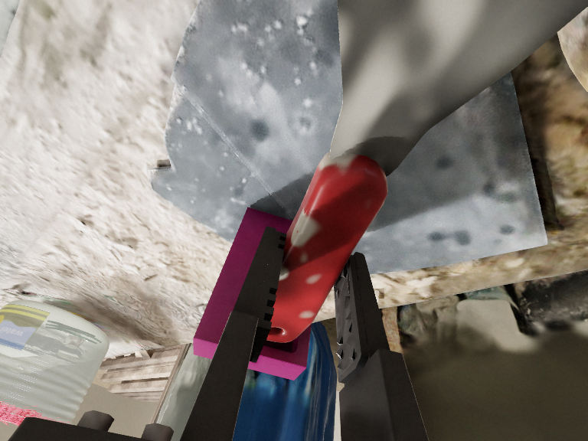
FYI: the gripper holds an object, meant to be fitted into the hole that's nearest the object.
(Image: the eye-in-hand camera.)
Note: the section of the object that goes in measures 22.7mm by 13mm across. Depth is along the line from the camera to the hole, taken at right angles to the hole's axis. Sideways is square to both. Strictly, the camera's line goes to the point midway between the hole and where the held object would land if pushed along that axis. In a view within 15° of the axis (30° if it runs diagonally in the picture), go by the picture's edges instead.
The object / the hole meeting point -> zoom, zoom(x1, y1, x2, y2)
zoom(190, 230, 360, 400)
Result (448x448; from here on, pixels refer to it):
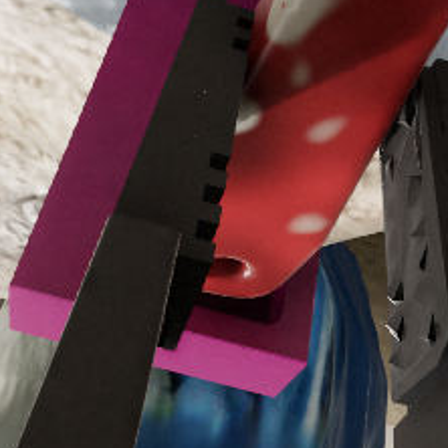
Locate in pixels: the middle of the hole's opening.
(226, 274)
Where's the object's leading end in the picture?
(216, 263)
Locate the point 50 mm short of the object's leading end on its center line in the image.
(296, 114)
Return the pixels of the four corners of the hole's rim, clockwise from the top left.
(175, 224), (290, 255), (280, 328), (156, 295)
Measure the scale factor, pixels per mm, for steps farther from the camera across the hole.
5.2
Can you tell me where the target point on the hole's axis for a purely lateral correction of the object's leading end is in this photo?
(228, 270)
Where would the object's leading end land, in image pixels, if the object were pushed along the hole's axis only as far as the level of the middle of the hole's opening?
(214, 267)
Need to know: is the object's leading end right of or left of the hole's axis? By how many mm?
left, 2.6 mm
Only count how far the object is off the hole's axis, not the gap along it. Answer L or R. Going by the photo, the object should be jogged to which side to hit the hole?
R
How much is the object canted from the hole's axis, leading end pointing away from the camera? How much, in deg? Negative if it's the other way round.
-3
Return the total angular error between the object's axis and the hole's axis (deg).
3°
